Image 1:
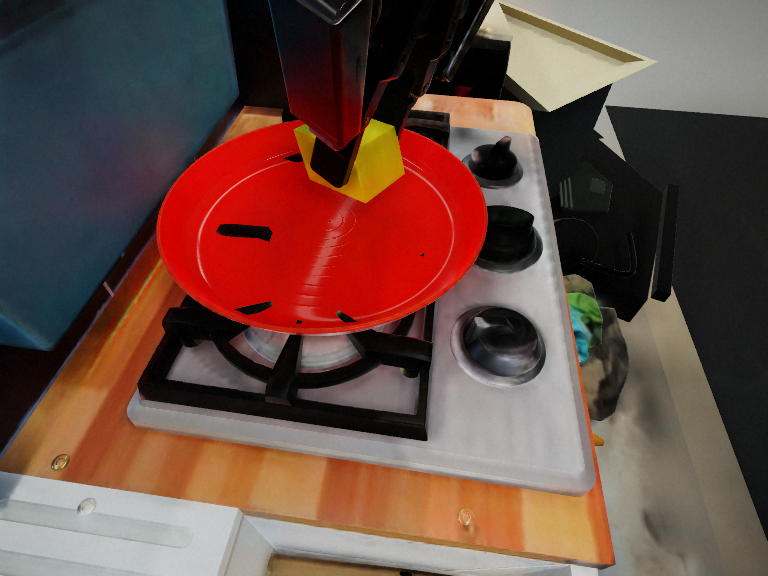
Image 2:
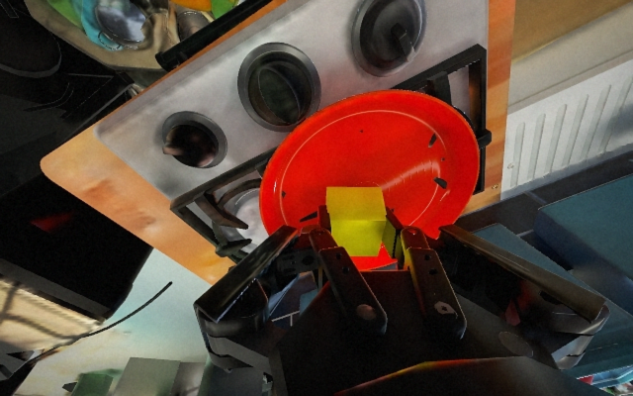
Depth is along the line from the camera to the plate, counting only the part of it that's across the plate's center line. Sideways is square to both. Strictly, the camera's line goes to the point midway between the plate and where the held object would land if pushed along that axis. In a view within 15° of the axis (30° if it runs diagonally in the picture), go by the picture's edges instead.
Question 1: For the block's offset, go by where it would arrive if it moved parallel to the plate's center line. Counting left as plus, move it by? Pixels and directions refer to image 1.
18.7 mm
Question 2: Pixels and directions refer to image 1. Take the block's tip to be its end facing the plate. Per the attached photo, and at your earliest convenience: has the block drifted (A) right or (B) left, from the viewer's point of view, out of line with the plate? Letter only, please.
A
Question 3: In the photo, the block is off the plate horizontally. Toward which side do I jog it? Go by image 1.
The left side
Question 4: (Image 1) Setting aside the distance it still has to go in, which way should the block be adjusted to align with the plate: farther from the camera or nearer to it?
Nearer
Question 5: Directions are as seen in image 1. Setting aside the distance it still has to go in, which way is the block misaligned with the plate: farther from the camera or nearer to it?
Farther
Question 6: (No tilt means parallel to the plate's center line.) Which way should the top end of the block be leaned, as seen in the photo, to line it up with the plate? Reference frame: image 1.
Left
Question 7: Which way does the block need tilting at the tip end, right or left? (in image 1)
Right
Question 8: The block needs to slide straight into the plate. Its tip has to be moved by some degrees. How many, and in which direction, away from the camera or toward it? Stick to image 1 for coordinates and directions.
5.2 degrees, away from the camera.
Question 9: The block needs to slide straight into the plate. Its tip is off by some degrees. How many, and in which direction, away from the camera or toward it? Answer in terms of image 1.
5.2 degrees, toward the camera.
